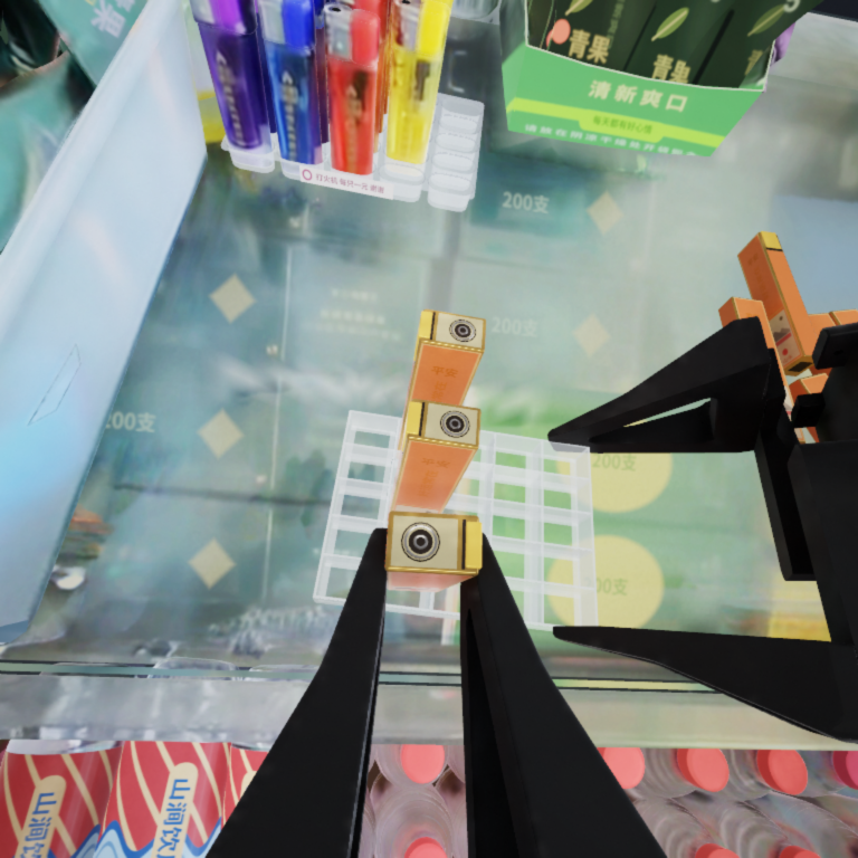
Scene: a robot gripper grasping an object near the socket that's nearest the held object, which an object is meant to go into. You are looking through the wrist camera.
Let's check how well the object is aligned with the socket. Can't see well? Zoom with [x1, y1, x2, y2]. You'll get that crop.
[330, 500, 470, 640]
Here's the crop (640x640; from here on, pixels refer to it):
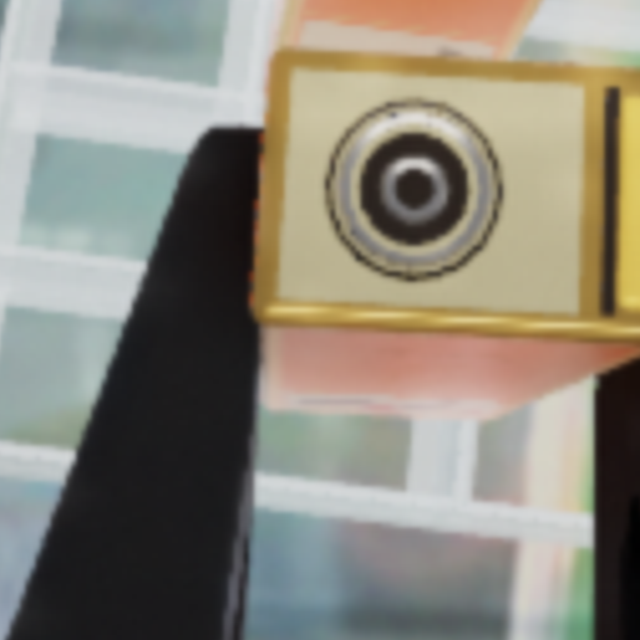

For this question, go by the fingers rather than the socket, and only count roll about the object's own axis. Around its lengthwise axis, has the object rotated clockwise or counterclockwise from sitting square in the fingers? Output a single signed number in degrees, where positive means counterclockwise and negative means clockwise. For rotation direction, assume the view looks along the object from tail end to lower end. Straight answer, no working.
-1

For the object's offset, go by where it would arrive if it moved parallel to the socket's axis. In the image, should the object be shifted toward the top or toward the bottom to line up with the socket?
Toward the bottom

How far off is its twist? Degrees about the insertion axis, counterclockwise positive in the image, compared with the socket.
+4

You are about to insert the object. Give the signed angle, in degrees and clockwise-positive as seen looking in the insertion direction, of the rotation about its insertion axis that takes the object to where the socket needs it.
+4°

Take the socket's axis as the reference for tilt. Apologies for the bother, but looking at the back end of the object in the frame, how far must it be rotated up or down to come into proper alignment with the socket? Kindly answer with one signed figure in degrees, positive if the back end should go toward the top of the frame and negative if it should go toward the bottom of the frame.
+5°

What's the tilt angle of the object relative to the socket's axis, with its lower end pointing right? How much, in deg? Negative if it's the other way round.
4

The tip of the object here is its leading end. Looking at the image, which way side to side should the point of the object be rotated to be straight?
Left

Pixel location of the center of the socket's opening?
x=341, y=389

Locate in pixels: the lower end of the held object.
x=382, y=336

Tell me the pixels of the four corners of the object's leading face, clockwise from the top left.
x=271, y=252, x=501, y=264, x=496, y=421, x=260, y=410

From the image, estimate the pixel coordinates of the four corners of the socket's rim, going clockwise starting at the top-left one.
x=229, y=284, x=471, y=315, x=454, y=498, x=204, y=467

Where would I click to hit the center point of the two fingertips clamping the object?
x=444, y=189

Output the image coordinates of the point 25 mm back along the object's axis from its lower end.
x=400, y=307

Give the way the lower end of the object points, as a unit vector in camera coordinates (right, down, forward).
[-0.07, 0.35, 0.94]

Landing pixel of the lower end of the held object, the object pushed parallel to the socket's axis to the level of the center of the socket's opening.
x=380, y=339

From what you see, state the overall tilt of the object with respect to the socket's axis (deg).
6 deg
